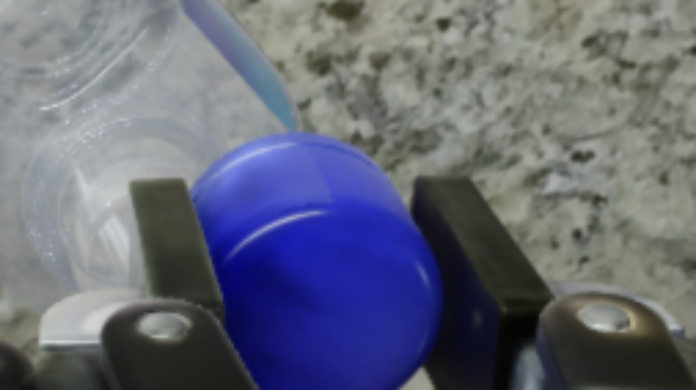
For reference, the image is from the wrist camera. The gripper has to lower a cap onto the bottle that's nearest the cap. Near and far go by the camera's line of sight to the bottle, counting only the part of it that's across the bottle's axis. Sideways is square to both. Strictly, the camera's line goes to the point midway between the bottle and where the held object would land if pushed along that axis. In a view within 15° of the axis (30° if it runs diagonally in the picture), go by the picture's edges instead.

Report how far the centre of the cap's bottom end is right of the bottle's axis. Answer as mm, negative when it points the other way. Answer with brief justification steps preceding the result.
Leading end at (288, 240), bottle at (163, 264)
Gap along the axis ≈ 14.5 mm
Pushed straight on, it lands at (260, 201)
Its miss has a component of 115.5 px right
Scale that way ≈ 7.02 px/mm
Offset = 115.5 / 7.02 = 16.5 mm
Answer: 16.5
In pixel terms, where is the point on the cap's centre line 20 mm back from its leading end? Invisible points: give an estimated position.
(316, 310)
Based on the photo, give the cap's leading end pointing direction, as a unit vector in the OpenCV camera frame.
[-0.04, -0.39, 0.92]
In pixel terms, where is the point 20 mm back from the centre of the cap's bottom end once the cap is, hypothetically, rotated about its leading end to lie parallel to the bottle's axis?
(333, 305)
